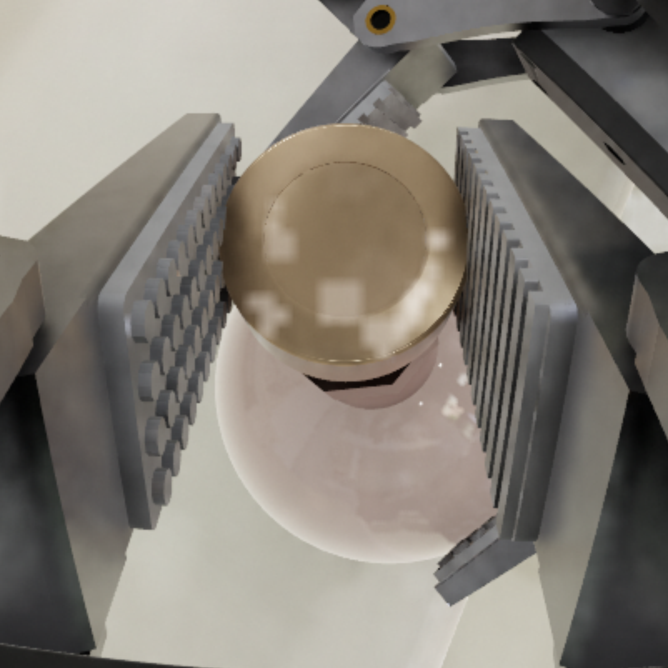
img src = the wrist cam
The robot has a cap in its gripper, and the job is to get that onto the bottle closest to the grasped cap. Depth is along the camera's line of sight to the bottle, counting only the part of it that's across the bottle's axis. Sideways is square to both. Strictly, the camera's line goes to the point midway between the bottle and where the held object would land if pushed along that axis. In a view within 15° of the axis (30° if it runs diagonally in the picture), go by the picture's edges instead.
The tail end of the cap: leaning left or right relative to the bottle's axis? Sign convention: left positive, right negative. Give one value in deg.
-6.2
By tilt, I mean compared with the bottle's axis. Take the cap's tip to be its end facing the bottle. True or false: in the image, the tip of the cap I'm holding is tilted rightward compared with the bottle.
False
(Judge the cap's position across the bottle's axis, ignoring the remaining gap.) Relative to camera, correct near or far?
Near
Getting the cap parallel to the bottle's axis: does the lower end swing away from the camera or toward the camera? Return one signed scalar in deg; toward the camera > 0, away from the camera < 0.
3.7
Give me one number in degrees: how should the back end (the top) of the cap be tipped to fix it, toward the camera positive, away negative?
-3.7°
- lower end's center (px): [346, 270]
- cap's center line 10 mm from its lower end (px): [345, 248]
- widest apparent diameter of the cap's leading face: 224 px
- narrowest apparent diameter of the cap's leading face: 215 px
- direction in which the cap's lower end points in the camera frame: [0.03, 0.24, 0.97]
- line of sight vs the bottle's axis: 15.0°
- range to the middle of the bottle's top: 11.1 cm
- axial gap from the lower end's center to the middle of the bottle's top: 0.50 cm
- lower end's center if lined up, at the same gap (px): [346, 297]
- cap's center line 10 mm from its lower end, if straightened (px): [334, 248]
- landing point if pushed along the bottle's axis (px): [351, 280]
